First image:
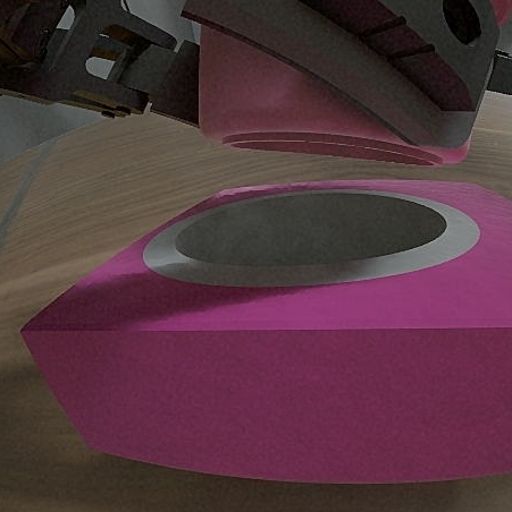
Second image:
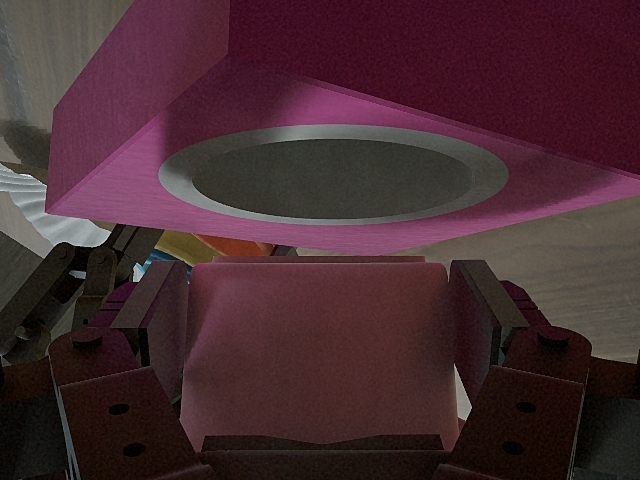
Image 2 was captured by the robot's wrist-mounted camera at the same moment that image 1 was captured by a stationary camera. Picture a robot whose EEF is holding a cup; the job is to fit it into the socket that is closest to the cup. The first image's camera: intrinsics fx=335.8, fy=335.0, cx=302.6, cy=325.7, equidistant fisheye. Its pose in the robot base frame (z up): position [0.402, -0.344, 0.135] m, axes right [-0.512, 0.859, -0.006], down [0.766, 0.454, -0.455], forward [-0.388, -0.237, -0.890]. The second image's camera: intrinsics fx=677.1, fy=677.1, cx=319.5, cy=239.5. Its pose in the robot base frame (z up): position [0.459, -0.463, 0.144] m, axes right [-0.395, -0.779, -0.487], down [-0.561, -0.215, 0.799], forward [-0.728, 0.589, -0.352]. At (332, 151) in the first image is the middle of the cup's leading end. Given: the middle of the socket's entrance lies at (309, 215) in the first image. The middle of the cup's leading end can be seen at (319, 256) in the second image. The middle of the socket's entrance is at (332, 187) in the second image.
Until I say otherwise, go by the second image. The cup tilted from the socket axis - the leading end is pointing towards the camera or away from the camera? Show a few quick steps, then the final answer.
If it were straight, the cup would be seen about 80° from end-on
It's seen about 90° from end-on
Its rear end leans 90 - 80 = 10° away from the camera, so its leading end points towards the camera
Answer: Towards
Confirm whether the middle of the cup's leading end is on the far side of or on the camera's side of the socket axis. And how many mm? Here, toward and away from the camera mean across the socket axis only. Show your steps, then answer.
The second image: leading end at (319, 256), socket at (332, 187)
The first image: leading end at (332, 151), socket at (309, 215)
Let g be the gap along the axis, d the offset away from the second image's camera, and s the offset to the right in the second image
s ≈ -3.1 mm
In the second image it looks 15.8 mm out along the axis: 0.96 g + 0.28 d = 15.8
In the first image it looks 6.3 mm across the axis (right is positive): 0.88 d - 0.47 s = 6.3
Solving: g = 14.9 mm, d = 5.5 mm
Answer: 5.5 mm to the far side
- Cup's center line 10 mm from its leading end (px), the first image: (336, 109)
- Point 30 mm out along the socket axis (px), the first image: (298, 88)
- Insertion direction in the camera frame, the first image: [0.08, 0.84, 0.53]
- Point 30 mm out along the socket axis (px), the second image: (332, 320)
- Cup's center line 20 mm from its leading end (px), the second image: (319, 343)
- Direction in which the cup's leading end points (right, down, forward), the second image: [0.00, -1.00, 0.03]
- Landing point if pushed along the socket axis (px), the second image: (319, 193)
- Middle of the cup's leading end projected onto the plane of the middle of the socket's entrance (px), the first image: (336, 214)
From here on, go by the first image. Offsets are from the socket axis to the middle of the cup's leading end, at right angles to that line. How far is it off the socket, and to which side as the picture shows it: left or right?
6.3 mm to the right
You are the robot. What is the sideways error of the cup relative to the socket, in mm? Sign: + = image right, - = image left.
+6.3 mm
